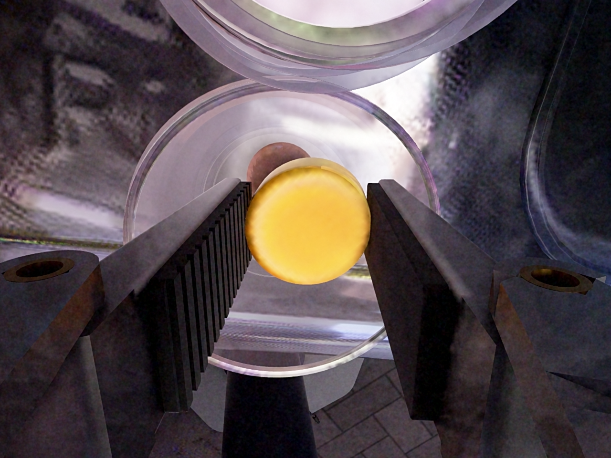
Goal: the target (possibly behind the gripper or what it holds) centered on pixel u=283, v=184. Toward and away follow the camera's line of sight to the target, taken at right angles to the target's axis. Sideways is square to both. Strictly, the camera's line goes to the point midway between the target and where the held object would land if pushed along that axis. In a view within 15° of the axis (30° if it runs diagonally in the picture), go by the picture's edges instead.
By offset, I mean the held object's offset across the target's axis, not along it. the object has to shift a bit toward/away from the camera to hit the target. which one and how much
toward, 4.6 mm

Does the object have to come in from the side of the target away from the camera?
Yes

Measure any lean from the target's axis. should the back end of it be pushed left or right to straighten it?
right

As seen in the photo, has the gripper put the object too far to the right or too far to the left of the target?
It has put it too far to the right.

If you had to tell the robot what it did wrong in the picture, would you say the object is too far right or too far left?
I'd say it's too far right.

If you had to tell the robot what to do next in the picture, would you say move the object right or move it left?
I'd say move it left.
